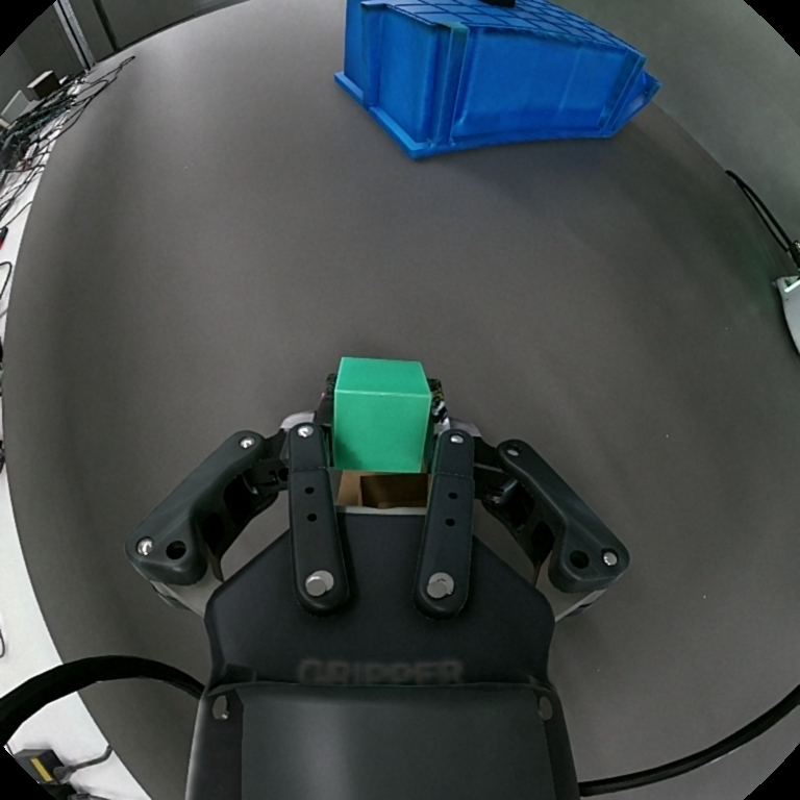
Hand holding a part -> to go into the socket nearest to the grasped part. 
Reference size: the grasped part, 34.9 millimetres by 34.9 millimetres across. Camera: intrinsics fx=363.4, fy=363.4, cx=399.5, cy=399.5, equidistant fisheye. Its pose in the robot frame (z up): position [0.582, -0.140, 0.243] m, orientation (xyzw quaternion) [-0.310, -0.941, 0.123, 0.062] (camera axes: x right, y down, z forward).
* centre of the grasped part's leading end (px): (376, 447)
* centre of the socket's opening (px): (395, 491)
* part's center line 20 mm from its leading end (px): (379, 407)
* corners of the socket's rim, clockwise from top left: (360, 475), (427, 472), (438, 508), (357, 513)
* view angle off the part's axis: 56°
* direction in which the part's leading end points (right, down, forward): [-0.10, 0.89, 0.44]
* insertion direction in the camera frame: [0.02, 0.96, 0.27]
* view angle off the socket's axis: 60°

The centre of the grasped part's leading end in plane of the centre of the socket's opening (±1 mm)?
no
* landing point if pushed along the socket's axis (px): (379, 497)
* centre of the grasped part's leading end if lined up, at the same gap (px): (394, 443)

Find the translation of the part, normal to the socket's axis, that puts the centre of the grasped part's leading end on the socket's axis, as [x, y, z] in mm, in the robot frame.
[-8.0, 2.4, -4.1]

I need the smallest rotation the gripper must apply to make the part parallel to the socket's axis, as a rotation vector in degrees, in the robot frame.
[11, -3, 5]

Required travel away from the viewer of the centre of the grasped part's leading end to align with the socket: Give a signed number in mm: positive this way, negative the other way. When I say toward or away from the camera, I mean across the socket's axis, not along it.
4.8

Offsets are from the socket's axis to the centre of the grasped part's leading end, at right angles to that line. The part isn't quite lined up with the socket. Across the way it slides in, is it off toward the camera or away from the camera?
toward

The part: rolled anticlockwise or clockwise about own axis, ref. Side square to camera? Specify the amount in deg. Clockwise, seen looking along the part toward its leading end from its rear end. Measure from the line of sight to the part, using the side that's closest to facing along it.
3° anticlockwise

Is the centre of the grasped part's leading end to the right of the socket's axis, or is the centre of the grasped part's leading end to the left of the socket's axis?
left

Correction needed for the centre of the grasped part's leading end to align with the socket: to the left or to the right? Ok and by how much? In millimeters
7.9 mm right

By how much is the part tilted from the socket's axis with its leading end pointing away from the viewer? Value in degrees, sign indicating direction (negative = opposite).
11

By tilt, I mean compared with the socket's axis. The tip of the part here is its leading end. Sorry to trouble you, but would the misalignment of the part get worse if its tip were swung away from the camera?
Yes

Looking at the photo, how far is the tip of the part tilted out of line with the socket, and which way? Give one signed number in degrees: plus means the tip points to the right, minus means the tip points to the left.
-6°

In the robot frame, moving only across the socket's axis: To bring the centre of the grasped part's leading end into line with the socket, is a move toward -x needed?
yes
